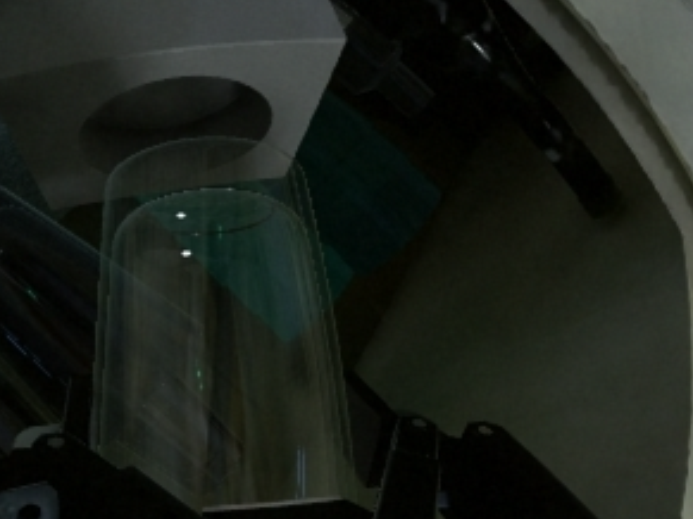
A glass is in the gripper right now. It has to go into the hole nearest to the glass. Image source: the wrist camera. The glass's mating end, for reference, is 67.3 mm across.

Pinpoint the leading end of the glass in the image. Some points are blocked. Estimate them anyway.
(204, 177)
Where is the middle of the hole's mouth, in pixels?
(176, 135)
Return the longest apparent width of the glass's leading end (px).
190
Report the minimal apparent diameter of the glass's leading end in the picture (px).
76
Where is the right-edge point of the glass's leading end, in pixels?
(298, 171)
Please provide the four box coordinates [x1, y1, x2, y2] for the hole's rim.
[77, 76, 272, 179]
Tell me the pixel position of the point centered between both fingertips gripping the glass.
(208, 387)
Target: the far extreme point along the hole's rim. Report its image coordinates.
(186, 175)
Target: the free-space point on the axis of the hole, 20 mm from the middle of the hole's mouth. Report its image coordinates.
(186, 185)
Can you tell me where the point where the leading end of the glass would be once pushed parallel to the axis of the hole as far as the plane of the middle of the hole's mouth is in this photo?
(192, 123)
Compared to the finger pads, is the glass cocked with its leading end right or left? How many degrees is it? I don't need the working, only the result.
1° left
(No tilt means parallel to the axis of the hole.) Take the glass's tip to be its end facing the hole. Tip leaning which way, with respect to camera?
Toward the camera.
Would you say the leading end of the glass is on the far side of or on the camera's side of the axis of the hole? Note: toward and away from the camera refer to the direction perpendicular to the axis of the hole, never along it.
camera's side
